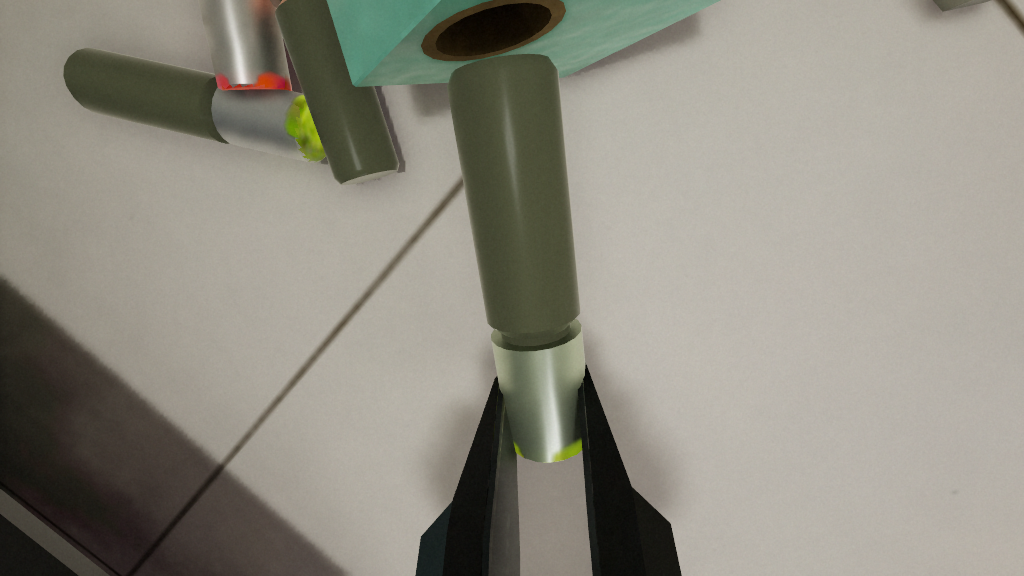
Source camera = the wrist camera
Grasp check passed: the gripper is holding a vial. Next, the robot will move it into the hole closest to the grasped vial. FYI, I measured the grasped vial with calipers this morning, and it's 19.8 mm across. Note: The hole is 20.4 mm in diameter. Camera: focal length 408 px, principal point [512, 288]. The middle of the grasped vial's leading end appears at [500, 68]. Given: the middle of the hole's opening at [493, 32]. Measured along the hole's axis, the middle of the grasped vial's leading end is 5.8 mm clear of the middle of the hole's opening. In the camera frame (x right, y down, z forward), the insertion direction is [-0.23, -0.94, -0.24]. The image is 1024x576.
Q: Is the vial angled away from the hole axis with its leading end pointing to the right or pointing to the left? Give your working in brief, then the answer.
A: Leading end at [500, 68]
50 mm back along its center line: [535, 326]
If it were straight, that would be at [558, 328]
The difference has a component of 23.0 px to the left
At about 4.77 px/mm, that's 23.0 / 4.77 = 4.8 mm
Its rear end leans asin(4.8 / 50) = 6° that way, so its leading end points to the right
Final answer: right
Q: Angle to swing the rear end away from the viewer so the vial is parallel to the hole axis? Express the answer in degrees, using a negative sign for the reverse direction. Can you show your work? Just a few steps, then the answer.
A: Leading end at [500, 68]
50 mm back along its center line: [535, 326]
If it were straight, that would be at [558, 328]
The difference has a component of 4.8 px away from the viewer
At about 1.67 px/mm, that's 4.8 / 1.67 = 2.9 mm
Its rear end leans asin(2.9 / 50) = 3° that way, so its leading end points toward the viewer
Final answer: -3
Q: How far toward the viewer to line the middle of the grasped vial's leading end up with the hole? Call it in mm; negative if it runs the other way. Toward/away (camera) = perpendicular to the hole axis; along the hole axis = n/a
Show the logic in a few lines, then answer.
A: Leading end at [500, 68], hole at [493, 32]
Gap along the axis ≈ 5.8 mm
Pushed straight in, it lands at [492, 32]
Its miss has a component of 0.5 px toward the viewer
Scale that way ≈ 2.07 px/mm
Offset = 0.5 / 2.07 = 0.2 mm
Final answer: -0.2
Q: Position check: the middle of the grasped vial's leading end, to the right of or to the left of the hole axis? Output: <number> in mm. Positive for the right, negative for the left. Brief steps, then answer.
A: Leading end at [500, 68], hole at [493, 32]
Gap along the axis ≈ 5.8 mm
Pushed straight in, it lands at [492, 32]
Its miss has a component of 0.5 px to the left
Scale that way ≈ 5.79 px/mm
Offset = 0.5 / 5.79 = 0.1 mm
Final answer: -0.1
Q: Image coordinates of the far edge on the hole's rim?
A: [497, 51]
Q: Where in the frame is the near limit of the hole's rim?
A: [487, 8]
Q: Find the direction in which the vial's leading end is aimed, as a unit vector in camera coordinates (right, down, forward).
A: [-0.14, -0.94, -0.30]
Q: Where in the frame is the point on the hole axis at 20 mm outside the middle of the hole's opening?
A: [519, 150]
